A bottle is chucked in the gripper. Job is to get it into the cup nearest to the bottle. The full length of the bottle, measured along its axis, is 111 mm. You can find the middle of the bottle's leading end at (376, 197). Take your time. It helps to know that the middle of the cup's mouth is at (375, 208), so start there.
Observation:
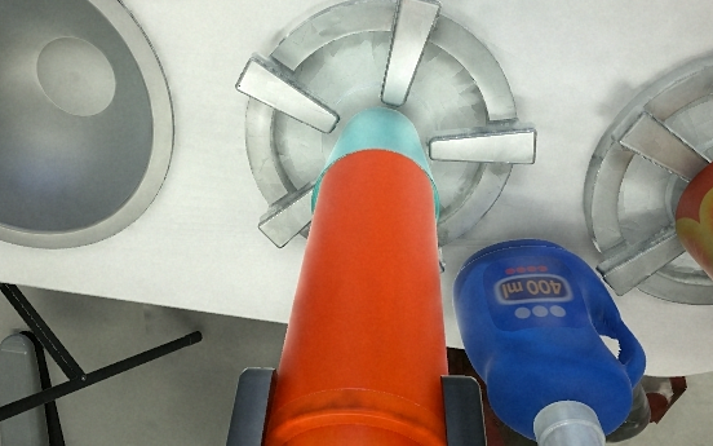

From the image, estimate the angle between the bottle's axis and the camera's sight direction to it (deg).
35°
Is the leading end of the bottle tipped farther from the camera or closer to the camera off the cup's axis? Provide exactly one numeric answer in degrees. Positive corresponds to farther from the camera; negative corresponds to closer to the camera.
-9
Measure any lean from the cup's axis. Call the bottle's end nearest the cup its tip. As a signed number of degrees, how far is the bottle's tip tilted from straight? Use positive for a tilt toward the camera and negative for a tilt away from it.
+9°
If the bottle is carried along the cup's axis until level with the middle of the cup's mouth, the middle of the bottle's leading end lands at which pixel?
(378, 156)
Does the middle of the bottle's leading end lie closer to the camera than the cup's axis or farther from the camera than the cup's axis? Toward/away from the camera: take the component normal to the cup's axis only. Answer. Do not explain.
closer
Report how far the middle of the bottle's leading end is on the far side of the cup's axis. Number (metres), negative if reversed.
-0.0208
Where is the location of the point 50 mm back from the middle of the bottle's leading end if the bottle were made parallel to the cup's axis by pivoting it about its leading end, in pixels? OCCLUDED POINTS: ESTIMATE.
(369, 295)
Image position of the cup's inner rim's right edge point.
(436, 213)
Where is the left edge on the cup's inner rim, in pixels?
(313, 204)
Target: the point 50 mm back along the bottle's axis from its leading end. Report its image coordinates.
(366, 322)
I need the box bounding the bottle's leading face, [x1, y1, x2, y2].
[319, 147, 433, 242]
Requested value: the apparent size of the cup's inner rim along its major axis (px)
123 px
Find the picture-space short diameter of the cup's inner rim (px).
109 px
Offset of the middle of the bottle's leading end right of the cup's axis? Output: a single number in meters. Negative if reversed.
0.0001
